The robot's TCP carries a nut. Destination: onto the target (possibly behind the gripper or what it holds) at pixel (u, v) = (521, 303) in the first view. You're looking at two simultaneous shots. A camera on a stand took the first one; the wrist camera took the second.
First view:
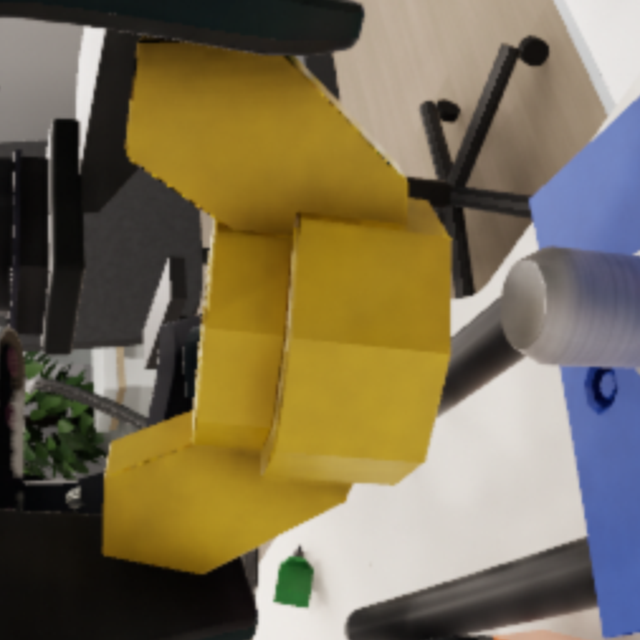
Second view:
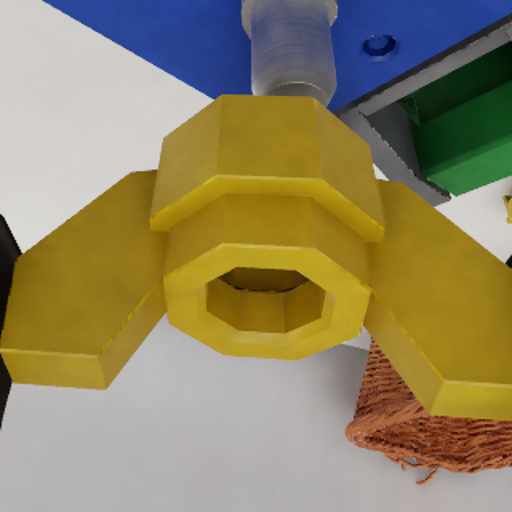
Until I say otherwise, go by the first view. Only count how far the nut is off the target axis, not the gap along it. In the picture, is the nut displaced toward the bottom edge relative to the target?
Yes

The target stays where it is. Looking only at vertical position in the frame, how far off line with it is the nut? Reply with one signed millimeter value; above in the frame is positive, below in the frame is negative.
-5.9 mm

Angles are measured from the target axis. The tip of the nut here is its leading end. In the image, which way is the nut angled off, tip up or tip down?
Tip down

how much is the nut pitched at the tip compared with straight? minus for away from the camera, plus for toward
+11°

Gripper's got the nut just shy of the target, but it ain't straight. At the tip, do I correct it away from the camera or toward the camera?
Away

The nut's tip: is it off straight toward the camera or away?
Toward, by 11°.

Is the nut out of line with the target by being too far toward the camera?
No

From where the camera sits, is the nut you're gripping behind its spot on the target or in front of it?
Behind

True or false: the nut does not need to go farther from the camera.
True
